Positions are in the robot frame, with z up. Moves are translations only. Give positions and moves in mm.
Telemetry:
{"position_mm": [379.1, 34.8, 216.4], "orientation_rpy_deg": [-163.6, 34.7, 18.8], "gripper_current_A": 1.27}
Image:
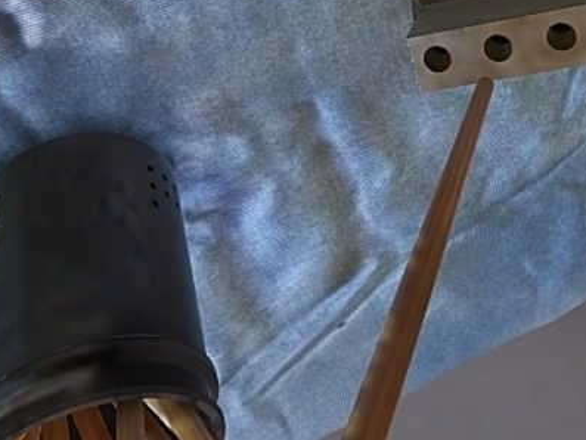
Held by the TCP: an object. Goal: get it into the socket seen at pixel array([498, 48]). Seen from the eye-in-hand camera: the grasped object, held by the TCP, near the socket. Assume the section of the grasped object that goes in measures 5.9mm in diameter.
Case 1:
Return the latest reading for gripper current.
1.27 A
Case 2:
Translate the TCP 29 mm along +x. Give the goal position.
[408.1, 34.8, 216.4]
